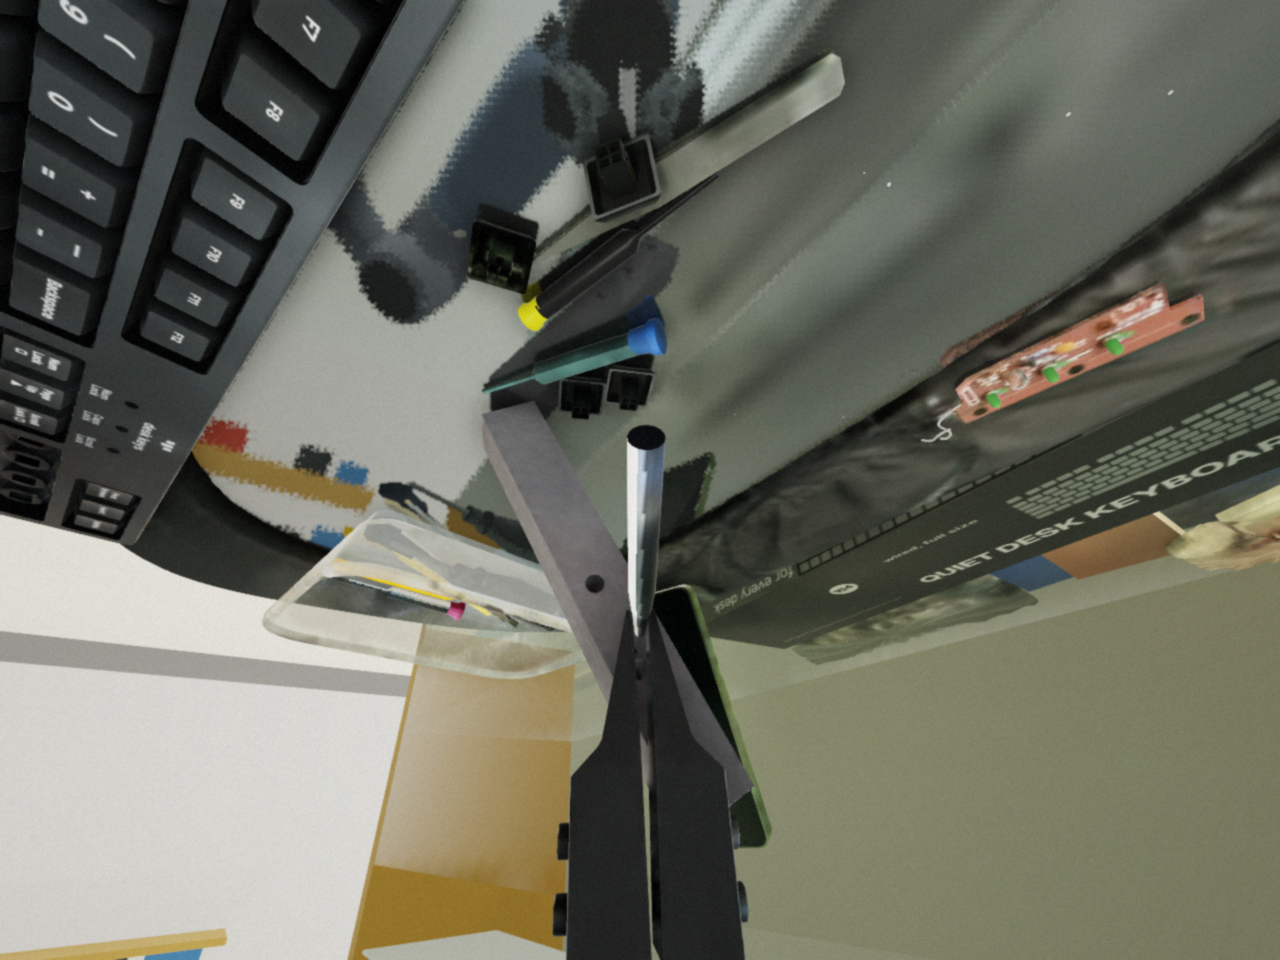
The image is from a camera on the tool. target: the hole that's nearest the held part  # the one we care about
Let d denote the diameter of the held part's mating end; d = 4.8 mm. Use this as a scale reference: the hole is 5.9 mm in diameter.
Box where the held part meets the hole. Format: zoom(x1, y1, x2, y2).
zoom(590, 550, 730, 690)
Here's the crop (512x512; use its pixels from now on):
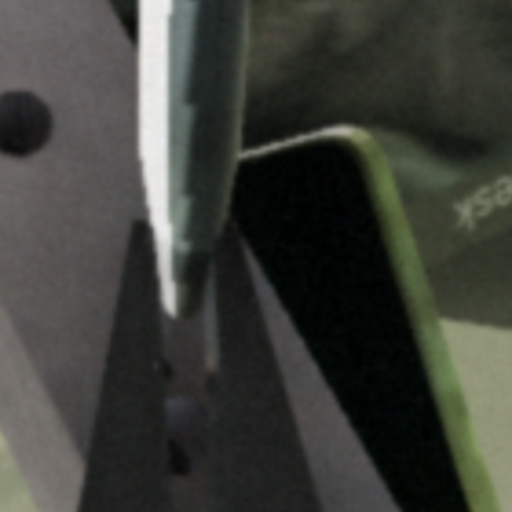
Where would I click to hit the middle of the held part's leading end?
[185, 298]
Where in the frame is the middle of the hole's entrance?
[183, 435]
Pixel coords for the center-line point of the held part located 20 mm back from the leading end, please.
[190, 137]
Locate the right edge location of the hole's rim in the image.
[221, 437]
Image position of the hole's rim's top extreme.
[183, 395]
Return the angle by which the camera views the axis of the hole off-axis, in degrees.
18
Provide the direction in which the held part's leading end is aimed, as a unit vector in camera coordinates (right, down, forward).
[-0.01, 0.70, 0.71]
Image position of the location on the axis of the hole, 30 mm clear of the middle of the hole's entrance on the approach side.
[278, 318]
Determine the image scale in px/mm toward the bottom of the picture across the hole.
13.3
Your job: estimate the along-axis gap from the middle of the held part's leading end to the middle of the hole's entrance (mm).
25.1
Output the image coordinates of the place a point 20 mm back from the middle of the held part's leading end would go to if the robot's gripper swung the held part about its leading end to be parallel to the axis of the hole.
[256, 190]
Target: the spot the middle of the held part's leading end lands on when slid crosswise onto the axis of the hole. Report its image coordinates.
[260, 340]
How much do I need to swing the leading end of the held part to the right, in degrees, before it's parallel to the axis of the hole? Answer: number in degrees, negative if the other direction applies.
-11
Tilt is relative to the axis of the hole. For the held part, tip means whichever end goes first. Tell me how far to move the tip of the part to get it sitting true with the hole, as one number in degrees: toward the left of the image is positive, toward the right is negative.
11°
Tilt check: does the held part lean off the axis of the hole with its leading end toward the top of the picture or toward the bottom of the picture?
down
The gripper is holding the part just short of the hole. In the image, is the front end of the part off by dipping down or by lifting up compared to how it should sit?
down
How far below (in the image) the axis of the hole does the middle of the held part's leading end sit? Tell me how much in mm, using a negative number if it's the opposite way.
-2.5
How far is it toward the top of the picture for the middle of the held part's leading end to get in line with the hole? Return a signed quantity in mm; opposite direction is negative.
-2.5
